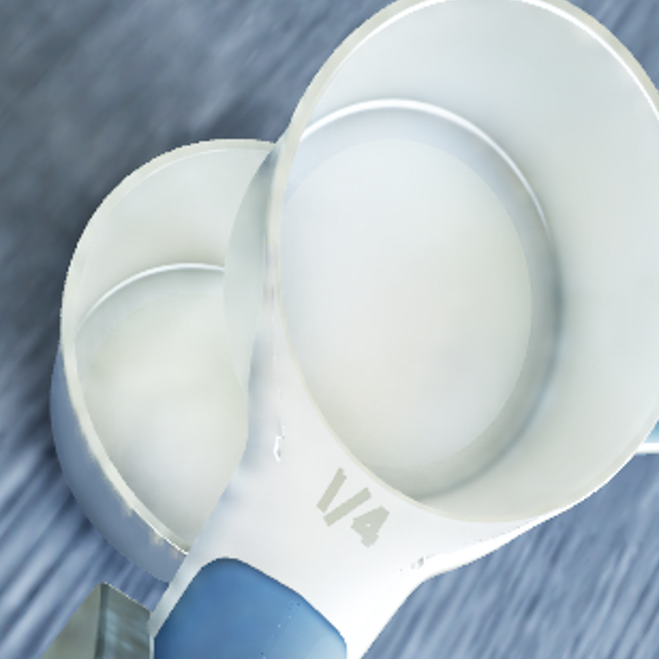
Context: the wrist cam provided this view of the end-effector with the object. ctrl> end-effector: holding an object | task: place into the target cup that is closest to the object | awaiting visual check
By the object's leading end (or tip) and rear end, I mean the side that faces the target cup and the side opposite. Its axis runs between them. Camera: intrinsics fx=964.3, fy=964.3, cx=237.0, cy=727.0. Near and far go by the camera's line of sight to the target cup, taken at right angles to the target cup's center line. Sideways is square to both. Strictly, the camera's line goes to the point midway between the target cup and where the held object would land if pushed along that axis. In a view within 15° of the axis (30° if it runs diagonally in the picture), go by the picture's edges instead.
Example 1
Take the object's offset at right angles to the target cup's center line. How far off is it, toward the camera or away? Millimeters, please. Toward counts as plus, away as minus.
-15 mm

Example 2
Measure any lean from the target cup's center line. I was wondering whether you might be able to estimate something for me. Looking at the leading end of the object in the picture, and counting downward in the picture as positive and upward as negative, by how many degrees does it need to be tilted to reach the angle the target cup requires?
+9°

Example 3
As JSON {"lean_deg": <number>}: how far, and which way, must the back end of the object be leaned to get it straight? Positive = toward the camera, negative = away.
{"lean_deg": -11}

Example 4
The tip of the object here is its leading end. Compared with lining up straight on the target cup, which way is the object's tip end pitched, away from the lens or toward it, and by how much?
Away from the lens, 11°

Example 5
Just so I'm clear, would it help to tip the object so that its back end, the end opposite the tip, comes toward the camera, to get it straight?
No
